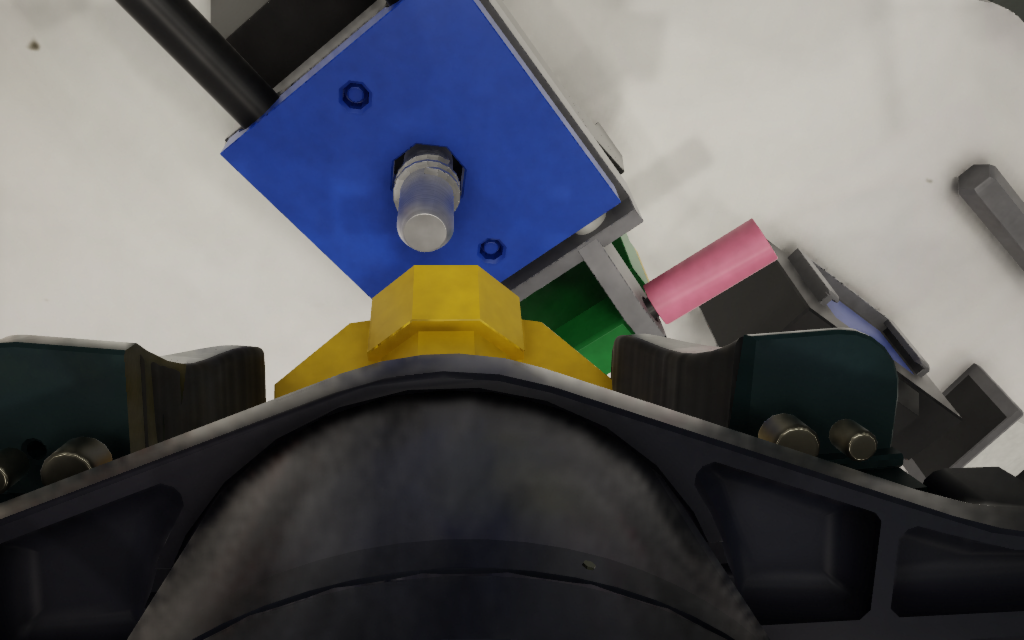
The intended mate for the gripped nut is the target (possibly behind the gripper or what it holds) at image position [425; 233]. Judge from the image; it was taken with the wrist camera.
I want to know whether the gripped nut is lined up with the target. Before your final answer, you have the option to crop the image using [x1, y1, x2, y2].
[340, 120, 580, 360]
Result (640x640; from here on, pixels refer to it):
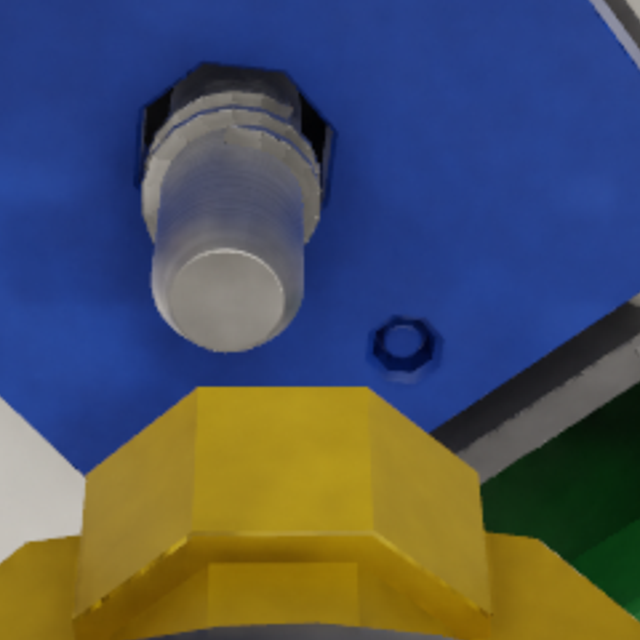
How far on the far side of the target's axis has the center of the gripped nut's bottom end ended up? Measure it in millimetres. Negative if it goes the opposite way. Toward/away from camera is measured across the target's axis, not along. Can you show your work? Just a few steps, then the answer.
Leading end at [284, 526], target at [227, 302]
Gap along the axis ≈ 37.0 mm
Pushed straight on, it lands at [284, 324]
Its miss has a component of 20.1 px away from the camera
Scale that way ≈ 8.47 px/mm
Offset = 20.1 / 8.47 = 2.4 mm
Answer: 2.4
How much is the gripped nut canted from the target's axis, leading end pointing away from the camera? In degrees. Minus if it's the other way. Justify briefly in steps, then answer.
If it were straight, the gripped nut would be seen about 35° from end-on
It's seen about 45° from end-on
Its back end leans 45 - 35 = 10° away from the camera, so its leading end points towards the camera
Answer: -10
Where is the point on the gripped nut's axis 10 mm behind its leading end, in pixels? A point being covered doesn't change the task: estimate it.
[284, 607]
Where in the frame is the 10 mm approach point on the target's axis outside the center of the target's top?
[225, 350]
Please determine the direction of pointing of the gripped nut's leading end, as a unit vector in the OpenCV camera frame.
[-0.06, -0.71, 0.71]
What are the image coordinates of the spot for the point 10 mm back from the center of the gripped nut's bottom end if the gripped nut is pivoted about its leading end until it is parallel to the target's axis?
[284, 592]
